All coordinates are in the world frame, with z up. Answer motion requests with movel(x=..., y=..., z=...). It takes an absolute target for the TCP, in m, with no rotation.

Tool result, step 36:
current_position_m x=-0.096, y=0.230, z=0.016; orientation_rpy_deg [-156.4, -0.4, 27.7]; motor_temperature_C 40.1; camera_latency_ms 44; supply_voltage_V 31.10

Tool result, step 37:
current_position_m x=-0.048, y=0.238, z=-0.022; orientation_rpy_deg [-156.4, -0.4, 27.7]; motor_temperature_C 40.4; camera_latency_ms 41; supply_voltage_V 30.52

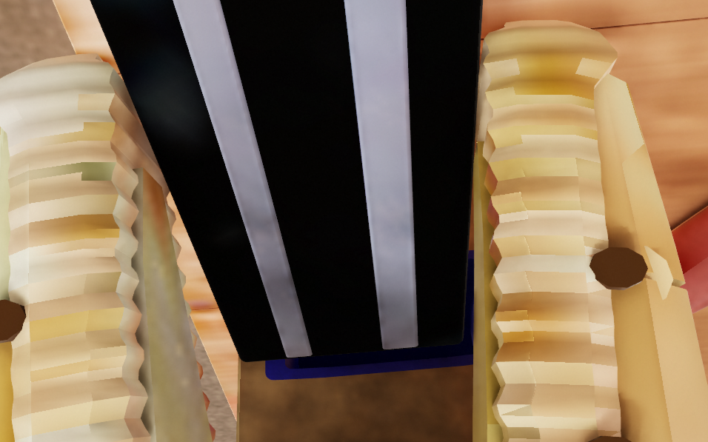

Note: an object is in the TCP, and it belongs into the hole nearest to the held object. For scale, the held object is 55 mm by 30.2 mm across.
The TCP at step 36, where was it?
x=-0.096, y=0.230, z=0.016
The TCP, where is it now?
x=-0.048, y=0.238, z=-0.022
